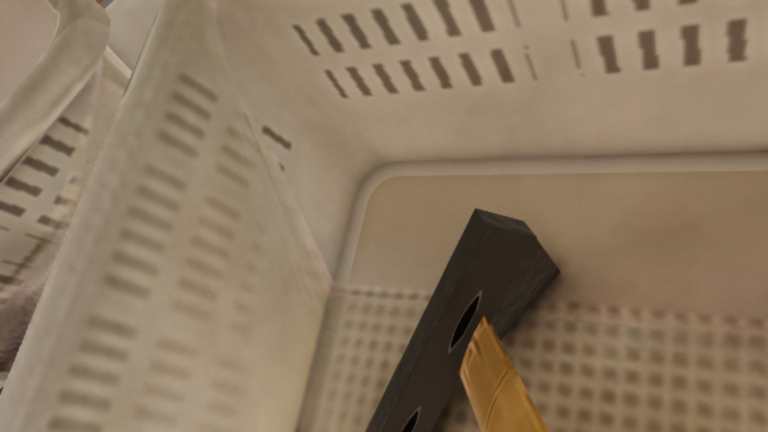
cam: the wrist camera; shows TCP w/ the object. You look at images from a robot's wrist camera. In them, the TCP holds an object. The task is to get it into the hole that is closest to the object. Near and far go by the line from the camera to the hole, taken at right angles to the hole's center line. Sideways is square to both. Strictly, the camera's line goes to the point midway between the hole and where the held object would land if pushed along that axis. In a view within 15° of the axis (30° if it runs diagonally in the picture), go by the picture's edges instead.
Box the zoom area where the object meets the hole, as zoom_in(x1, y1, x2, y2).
zoom_in(330, 172, 590, 432)
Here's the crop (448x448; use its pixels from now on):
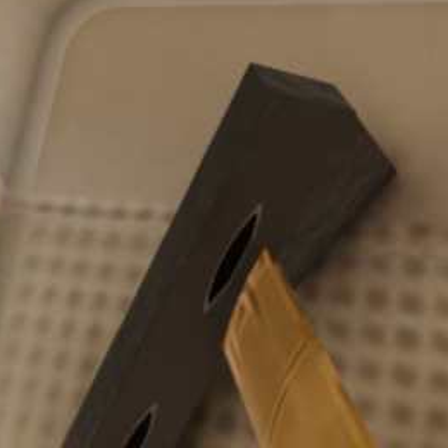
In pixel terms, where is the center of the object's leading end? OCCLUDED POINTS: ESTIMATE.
(244, 296)
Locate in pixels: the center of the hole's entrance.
(231, 259)
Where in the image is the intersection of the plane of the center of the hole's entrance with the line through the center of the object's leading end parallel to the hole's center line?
(220, 246)
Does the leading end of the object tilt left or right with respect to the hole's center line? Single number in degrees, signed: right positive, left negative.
1
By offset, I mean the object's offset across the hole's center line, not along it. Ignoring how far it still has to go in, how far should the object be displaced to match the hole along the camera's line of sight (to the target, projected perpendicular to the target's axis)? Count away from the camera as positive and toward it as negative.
+6 mm
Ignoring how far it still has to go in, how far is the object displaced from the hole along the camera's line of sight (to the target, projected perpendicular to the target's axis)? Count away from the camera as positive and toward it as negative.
-6 mm
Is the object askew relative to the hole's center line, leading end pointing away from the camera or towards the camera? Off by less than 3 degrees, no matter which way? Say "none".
Away
